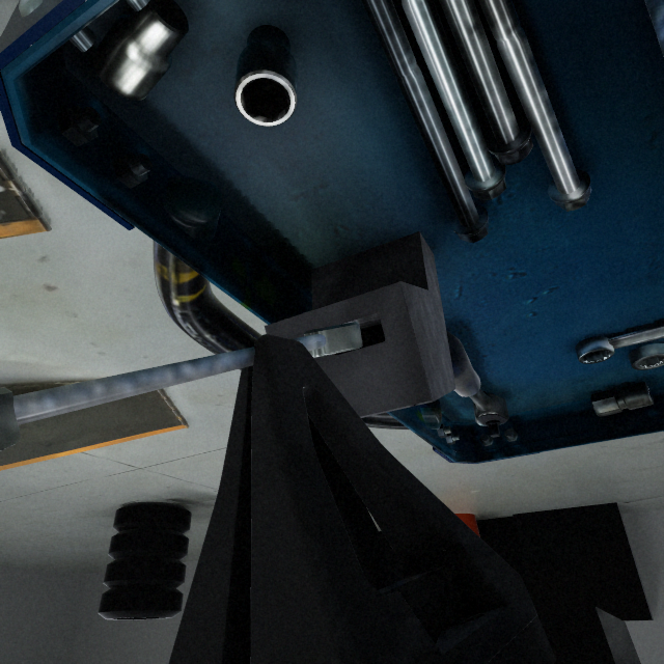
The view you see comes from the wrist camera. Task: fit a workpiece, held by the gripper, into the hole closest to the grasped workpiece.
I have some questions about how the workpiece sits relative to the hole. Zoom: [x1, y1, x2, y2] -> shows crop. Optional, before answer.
[190, 230, 430, 470]
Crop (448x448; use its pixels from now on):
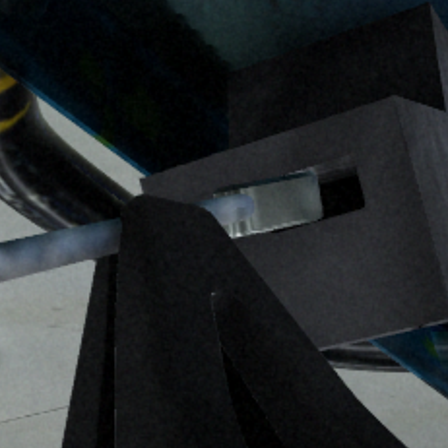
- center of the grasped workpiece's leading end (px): [292, 197]
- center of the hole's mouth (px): [311, 195]
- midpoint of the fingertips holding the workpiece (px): [153, 222]
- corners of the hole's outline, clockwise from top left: [258, 183], [352, 154], [366, 207], [271, 234]
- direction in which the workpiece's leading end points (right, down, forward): [0.49, -0.10, 0.86]
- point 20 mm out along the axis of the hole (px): [266, 195]
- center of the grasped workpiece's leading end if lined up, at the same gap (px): [293, 195]
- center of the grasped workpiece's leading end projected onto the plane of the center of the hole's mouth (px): [310, 197]
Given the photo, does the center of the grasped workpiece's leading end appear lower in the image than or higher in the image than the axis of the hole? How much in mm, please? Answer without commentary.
lower, 0.4 mm
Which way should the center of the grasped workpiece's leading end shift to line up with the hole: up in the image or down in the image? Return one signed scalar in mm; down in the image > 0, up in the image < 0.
-0.4
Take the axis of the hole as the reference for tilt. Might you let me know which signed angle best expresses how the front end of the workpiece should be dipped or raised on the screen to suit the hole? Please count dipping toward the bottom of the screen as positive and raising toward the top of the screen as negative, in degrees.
+6°
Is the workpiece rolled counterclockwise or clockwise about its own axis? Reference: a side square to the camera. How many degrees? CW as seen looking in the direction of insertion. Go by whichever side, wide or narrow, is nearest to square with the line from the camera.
clockwise, 3 degrees
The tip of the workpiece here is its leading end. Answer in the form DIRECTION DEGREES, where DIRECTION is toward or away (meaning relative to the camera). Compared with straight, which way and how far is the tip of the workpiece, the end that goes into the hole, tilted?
toward 6
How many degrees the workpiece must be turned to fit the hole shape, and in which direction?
7° counterclockwise
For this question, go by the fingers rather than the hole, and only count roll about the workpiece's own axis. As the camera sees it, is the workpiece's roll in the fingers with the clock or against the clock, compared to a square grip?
with the clock
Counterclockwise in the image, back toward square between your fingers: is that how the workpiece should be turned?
Yes
